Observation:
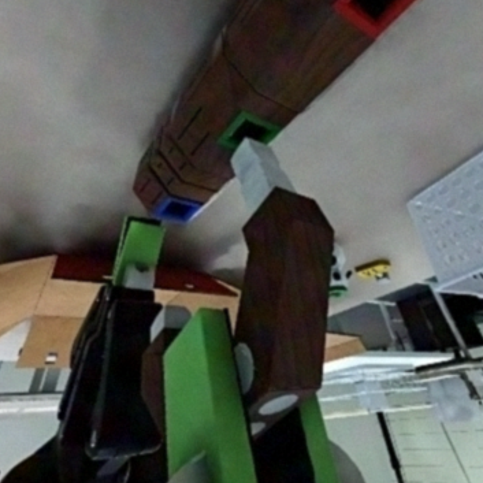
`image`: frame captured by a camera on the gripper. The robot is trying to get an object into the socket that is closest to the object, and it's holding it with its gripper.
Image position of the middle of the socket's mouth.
(249, 135)
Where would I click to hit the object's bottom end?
(248, 148)
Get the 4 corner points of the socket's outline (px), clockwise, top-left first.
(245, 119), (272, 131), (253, 150), (226, 140)
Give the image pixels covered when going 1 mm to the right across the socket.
2.3
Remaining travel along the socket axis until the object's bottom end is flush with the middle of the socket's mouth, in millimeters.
10.4 mm
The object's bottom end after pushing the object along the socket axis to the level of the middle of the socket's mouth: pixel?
(245, 130)
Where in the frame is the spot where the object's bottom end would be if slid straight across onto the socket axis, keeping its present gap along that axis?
(251, 154)
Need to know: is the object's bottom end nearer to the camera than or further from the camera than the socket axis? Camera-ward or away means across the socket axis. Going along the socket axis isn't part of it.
Nearer
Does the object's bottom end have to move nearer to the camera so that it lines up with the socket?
No
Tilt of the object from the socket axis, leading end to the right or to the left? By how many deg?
Left, 11 degrees
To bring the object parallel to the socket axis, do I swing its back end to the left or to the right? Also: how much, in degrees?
Left, 11 degrees
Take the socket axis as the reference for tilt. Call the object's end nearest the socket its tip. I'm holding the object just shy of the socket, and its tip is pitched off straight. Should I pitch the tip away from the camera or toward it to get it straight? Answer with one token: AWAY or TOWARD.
TOWARD
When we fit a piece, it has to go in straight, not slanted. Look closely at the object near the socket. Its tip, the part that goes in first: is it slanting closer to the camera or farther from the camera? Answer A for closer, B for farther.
B
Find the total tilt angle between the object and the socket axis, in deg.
16 degrees
